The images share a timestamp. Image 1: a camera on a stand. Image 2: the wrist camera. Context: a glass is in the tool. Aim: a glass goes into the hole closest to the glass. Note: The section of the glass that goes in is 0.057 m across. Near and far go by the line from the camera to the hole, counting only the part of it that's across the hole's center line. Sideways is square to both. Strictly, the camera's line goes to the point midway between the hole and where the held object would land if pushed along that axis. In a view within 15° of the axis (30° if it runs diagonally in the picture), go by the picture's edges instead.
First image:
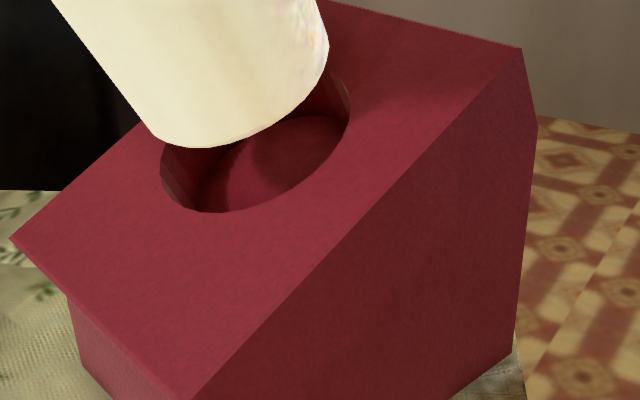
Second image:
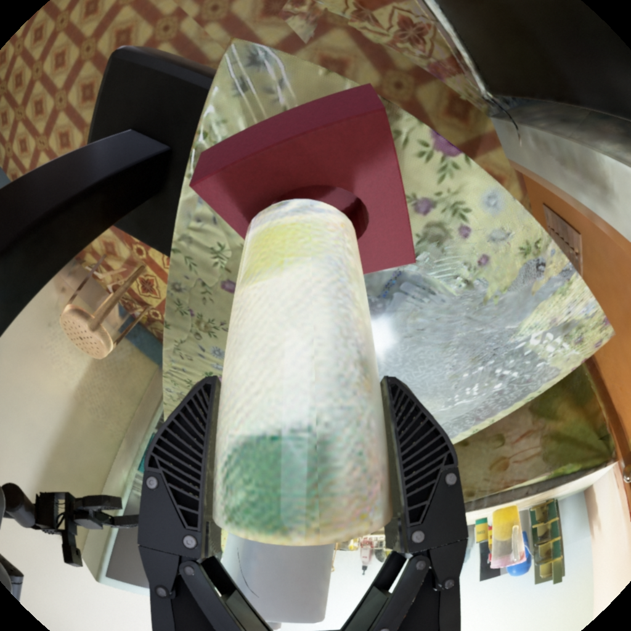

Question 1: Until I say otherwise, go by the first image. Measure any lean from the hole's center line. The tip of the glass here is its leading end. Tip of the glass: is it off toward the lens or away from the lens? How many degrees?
Toward the lens, 2°

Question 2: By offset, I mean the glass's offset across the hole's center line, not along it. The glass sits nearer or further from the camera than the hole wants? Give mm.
Further, 8.8 mm.

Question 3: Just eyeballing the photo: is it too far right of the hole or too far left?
It's too far right.

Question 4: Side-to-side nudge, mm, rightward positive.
-3.5 mm

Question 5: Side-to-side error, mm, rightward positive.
3.5 mm
